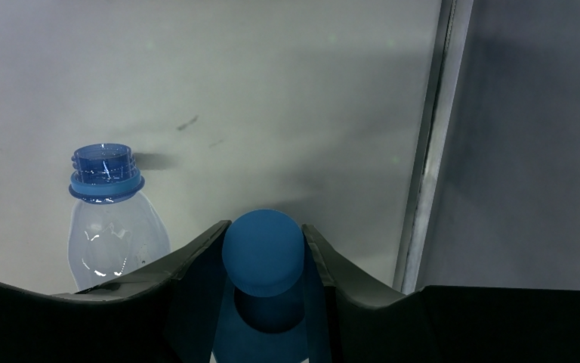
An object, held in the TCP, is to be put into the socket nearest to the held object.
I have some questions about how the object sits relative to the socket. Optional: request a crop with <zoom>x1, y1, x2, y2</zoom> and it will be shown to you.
<zoom>180, 193, 350, 363</zoom>
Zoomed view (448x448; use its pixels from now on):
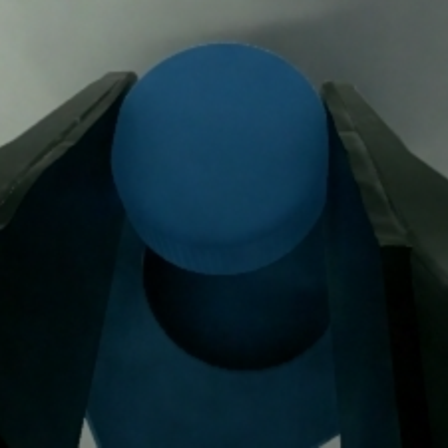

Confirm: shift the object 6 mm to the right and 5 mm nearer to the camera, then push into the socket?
No. Tilt the object's back end 8° to the right, pivoting on its leading end. Then make that move, and push it straight in.
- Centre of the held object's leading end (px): [226, 168]
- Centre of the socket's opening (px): [246, 258]
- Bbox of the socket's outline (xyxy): [142, 160, 347, 370]
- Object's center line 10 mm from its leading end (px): [220, 141]
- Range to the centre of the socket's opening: 16.2 cm
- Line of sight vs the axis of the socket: 15°
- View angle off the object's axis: 23°
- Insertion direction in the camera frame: [-0.12, 0.55, 0.83]
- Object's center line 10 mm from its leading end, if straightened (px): [230, 144]
